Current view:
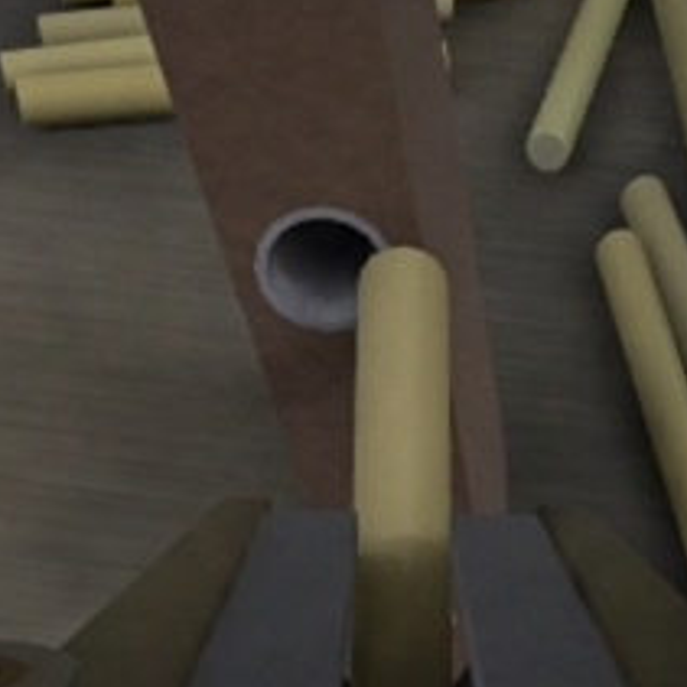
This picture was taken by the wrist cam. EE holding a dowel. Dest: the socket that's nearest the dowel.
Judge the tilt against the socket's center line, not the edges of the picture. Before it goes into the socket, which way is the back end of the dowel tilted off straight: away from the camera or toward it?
The back end is tilted 4° away from the camera.
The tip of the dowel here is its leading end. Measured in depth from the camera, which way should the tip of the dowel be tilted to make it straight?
Away from the camera
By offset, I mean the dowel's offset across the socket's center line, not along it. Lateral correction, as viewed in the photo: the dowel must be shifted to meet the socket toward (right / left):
Left
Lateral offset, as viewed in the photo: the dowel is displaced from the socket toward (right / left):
Right
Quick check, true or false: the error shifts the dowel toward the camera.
True
